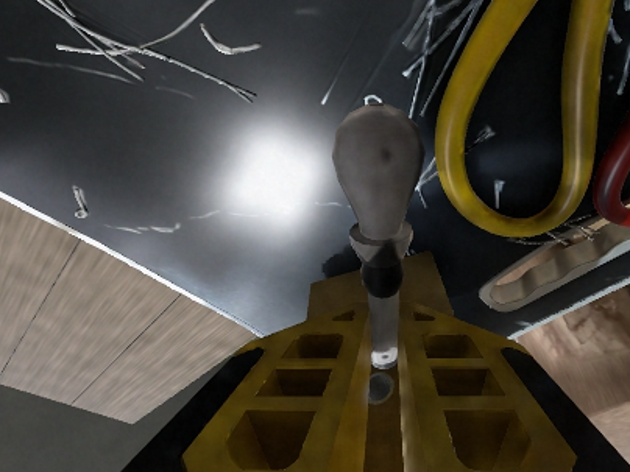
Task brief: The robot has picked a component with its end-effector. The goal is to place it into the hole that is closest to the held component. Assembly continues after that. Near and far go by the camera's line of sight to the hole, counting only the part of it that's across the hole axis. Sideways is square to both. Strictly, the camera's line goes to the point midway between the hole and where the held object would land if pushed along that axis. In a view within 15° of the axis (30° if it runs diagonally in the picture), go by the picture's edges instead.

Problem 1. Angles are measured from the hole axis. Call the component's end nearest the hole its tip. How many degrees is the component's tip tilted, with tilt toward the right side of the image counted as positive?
-13°

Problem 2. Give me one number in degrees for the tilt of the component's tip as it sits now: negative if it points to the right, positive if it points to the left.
+13°

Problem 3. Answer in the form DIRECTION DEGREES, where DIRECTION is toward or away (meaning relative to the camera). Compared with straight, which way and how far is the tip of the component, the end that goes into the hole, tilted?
away 7

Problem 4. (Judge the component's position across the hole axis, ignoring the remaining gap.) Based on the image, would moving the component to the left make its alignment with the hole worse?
No

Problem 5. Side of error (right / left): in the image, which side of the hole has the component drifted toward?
Right
